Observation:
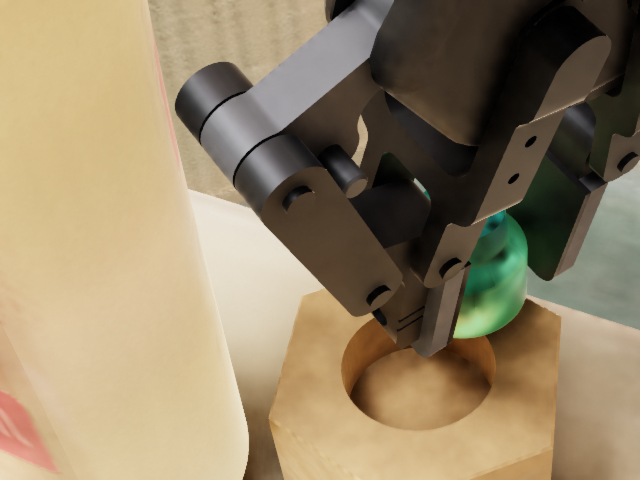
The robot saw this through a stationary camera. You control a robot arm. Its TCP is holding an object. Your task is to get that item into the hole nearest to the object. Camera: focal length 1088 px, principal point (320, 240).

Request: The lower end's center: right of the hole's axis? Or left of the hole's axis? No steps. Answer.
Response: right

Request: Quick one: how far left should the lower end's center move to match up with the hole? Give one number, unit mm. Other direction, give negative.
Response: 11.4

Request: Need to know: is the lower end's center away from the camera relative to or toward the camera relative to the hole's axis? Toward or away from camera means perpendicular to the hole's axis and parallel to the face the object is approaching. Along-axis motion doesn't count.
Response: away

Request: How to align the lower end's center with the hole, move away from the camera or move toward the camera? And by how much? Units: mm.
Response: toward, 20.2 mm

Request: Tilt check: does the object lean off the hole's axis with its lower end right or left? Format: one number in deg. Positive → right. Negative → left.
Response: -1

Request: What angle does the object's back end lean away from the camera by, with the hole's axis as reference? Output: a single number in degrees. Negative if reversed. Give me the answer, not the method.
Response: 0
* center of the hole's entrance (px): (417, 365)
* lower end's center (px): (461, 289)
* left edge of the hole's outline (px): (341, 368)
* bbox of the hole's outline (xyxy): [341, 305, 495, 430]
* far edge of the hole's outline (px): (415, 305)
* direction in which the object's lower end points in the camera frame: [0.10, 0.68, 0.72]
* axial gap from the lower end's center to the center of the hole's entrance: 2.8 mm
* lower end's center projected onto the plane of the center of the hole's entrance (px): (461, 297)
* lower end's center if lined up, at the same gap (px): (417, 358)
